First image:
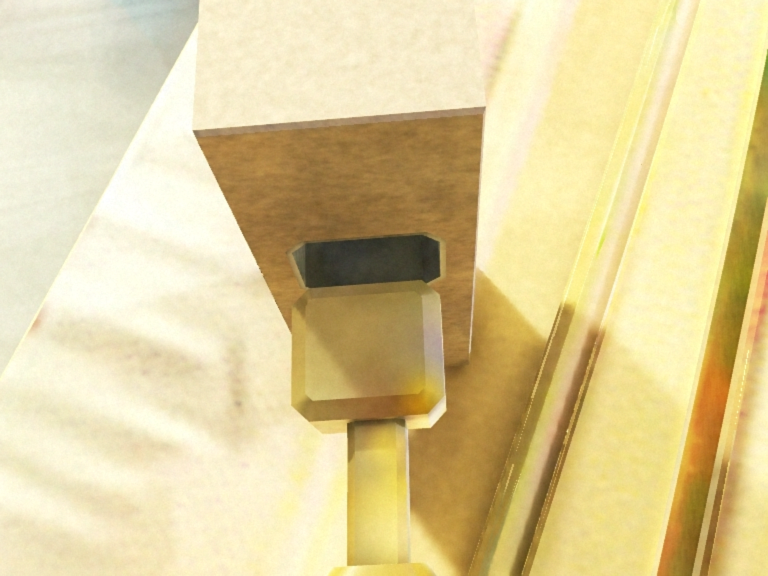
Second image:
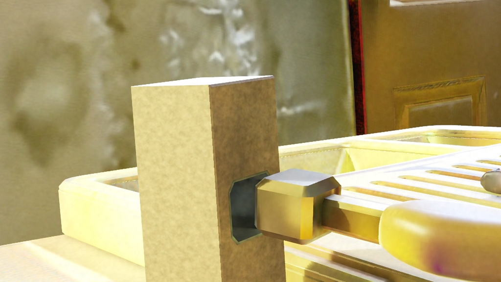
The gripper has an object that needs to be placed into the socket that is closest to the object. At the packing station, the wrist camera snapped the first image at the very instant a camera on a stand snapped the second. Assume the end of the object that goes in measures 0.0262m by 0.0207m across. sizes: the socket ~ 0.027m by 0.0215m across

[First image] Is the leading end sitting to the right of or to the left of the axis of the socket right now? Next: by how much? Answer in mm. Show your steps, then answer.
Leading end at (369, 296), socket at (369, 265)
Gap along the axis ≈ 7.8 mm
Pushed straight in, it lands at (367, 258)
Its miss has a component of 1.2 px to the left
Scale that way ≈ 5.32 px/mm
Offset = 1.2 / 5.32 = 0.2 mm
So: Left, 0.2 mm

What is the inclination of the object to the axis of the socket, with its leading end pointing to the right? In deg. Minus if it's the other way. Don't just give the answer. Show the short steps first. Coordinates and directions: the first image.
Leading end at (369, 296)
30 mm back along its center line: (376, 463)
If it were straight, that would be at (375, 459)
The difference has a component of 0.5 px to the right
At about 5.91 px/mm, that's 0.5 / 5.91 = 0.1 mm
Its tail end leans asin(0.1 / 30) = 0° that way
So: 0

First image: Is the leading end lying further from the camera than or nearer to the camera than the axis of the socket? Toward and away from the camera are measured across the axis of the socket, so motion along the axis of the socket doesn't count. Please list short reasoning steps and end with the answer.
The first image: leading end at (369, 296), socket at (369, 265)
The second image: leading end at (270, 199), socket at (252, 206)
Let g be the gap along the axis, d the offset away from the first image's camera, and s the offset to the right in the first image
s ≈ -0.2 mm
In the first image it looks 5.7 mm out along the axis: 0.9 g + 0.44 d = 5.7
In the second image it looks -3.0 mm across the axis (down is positive): 0.99 d - 0.16 s = -3.0
Solving: g = 7.8 mm, d = -3.1 mm
So: Nearer

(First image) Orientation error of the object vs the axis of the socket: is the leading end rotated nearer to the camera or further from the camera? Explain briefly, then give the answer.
If it were straight, the object would be seen about 66° from end-on
It's seen about 72° from end-on
Its tail end leans 72 - 66 = 6° further from the camera, so its leading end points nearer to the camera
So: Nearer

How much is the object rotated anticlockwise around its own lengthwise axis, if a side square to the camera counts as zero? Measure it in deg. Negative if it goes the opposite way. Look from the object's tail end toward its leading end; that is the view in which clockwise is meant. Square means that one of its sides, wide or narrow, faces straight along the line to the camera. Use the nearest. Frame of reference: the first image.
5

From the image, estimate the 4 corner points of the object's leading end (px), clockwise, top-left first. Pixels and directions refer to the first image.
(298, 286), (430, 276), (433, 305), (314, 313)

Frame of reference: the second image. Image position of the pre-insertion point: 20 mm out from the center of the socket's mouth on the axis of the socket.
(300, 210)

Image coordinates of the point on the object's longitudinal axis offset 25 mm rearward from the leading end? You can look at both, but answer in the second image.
(332, 211)

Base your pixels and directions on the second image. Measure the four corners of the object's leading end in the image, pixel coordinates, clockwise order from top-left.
(252, 182), (287, 170), (286, 215), (251, 230)

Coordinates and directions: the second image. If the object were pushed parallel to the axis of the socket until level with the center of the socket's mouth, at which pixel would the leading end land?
(251, 198)

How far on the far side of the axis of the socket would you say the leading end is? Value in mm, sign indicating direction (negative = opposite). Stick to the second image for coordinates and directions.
-0.7

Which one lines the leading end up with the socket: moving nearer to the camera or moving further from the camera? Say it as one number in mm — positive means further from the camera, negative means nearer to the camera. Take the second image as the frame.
0.7
